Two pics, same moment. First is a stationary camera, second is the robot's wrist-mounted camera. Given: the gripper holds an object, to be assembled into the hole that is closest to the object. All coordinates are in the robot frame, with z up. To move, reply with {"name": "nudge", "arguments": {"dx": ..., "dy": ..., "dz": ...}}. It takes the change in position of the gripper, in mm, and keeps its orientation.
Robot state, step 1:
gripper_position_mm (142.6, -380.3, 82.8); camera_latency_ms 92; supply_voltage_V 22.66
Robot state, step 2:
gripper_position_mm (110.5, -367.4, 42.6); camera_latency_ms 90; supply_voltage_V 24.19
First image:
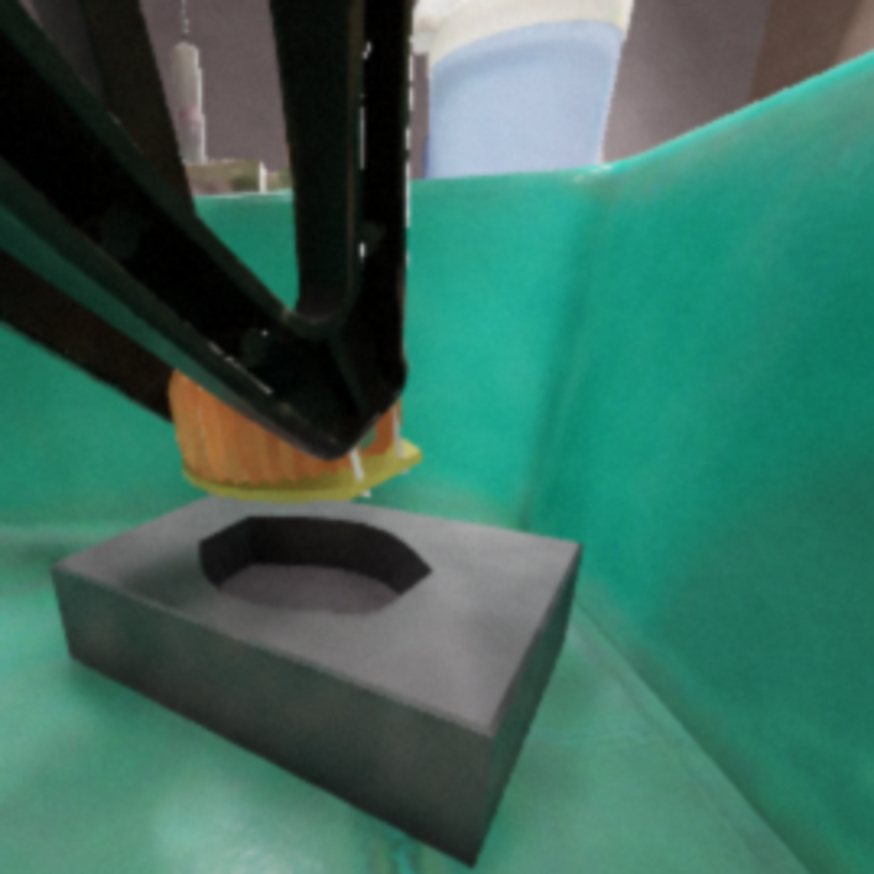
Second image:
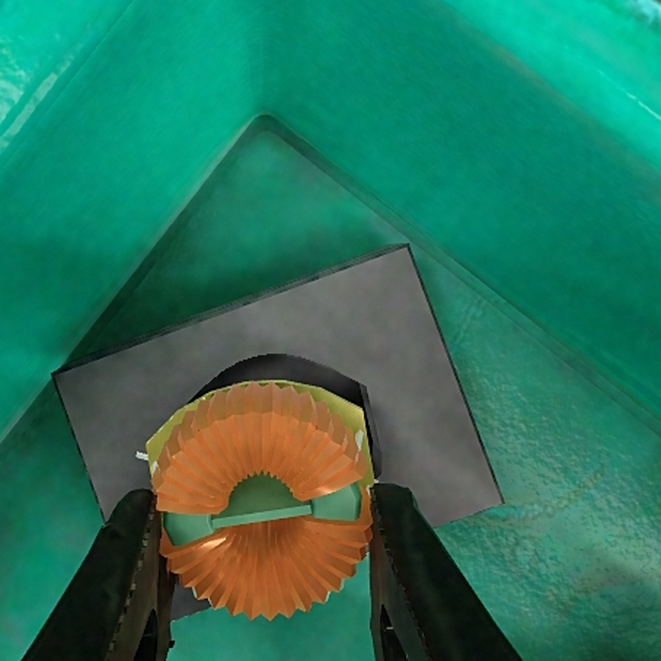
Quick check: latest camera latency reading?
90 ms

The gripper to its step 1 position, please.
{"name": "nudge", "arguments": {"dx": 32.1, "dy": -12.9, "dz": 40.2}}
